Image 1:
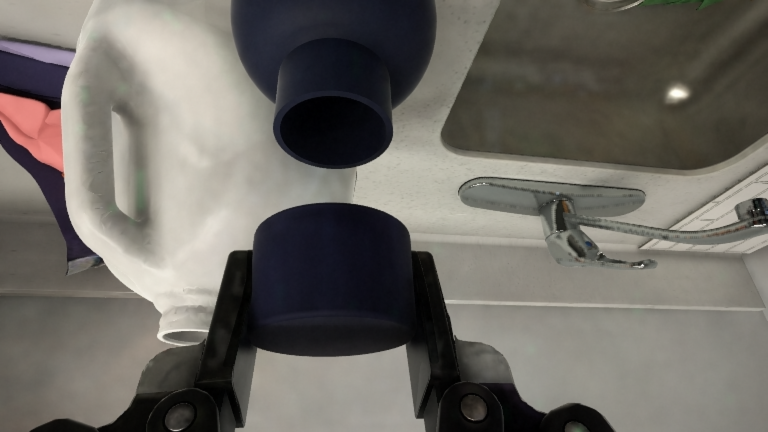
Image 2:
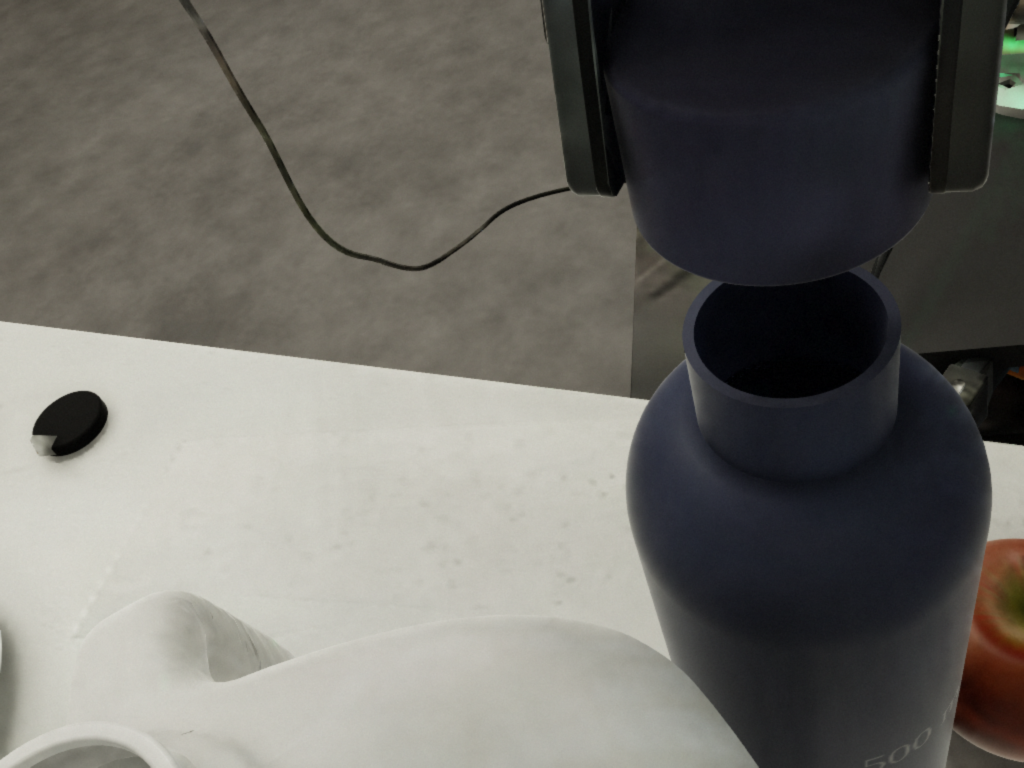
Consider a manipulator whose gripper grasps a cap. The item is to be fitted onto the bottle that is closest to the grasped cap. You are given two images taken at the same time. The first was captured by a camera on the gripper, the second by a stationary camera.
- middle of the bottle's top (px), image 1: (333, 134)
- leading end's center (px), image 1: (333, 239)
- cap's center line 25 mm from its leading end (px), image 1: (332, 330)
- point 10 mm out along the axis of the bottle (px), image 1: (333, 160)
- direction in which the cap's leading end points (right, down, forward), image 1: [-0.05, -0.87, 0.48]
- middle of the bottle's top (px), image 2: (788, 325)
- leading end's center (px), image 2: (777, 186)
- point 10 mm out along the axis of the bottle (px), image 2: (785, 284)
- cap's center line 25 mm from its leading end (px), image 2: (767, 32)
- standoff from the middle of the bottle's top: 0.034 m
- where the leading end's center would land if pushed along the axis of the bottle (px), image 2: (788, 343)
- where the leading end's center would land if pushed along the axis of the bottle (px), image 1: (335, 142)
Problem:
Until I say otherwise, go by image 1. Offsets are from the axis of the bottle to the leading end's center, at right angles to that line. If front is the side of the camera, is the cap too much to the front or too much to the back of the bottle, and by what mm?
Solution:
Too much to the back, 4 mm.
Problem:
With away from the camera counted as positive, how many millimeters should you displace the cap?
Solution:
-4 mm
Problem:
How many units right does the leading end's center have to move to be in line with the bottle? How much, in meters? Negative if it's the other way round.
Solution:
-0.001
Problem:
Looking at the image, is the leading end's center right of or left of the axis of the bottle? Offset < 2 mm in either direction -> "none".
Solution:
none
